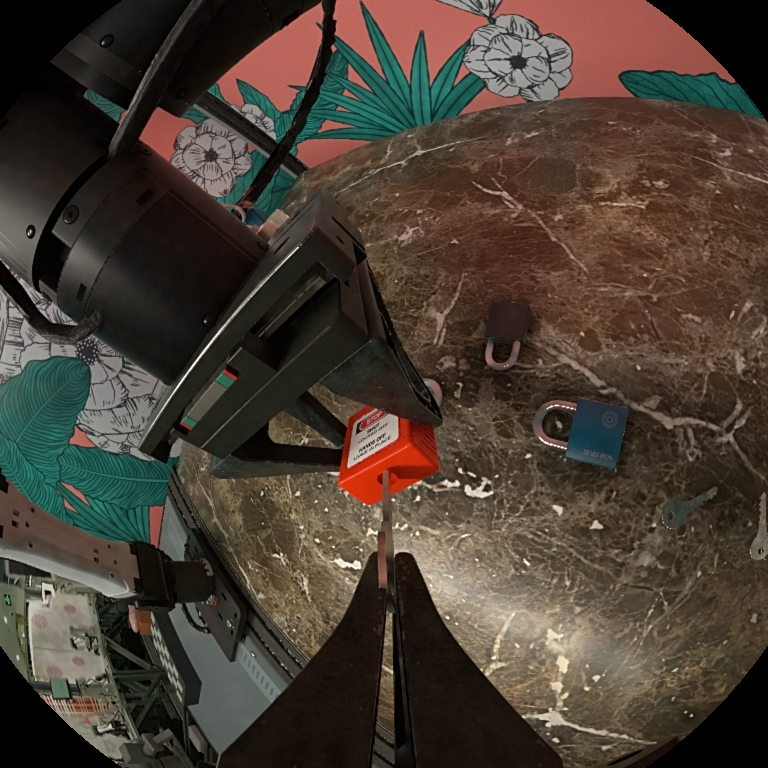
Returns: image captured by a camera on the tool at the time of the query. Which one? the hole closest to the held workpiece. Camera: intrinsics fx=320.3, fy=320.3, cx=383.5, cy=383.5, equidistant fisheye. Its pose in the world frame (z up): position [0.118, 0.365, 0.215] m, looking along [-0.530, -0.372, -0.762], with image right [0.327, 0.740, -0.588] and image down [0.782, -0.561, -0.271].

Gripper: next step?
Tilt the held workpiece's rear end 7° to the far side, pivoting on its leading end. Move the held workpiece 5 mm to the far side. Then push it straight in.
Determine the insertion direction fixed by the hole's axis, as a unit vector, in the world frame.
[-0.86, 0.00, -0.51]
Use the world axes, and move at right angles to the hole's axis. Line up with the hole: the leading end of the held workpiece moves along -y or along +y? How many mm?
-y, 3 mm
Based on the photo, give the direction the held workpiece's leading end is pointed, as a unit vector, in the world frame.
[-0.81, -0.10, -0.58]
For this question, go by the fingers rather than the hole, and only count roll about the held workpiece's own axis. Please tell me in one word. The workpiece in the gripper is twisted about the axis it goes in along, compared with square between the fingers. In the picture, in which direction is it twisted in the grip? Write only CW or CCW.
CCW
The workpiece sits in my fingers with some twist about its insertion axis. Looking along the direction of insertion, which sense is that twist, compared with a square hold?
Counterclockwise
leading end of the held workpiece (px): x=386, y=473
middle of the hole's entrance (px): x=387, y=479
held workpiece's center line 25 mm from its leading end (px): x=387, y=521
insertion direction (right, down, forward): [0.02, -0.53, 0.85]
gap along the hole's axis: 1 mm
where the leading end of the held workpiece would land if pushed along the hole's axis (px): x=387, y=470
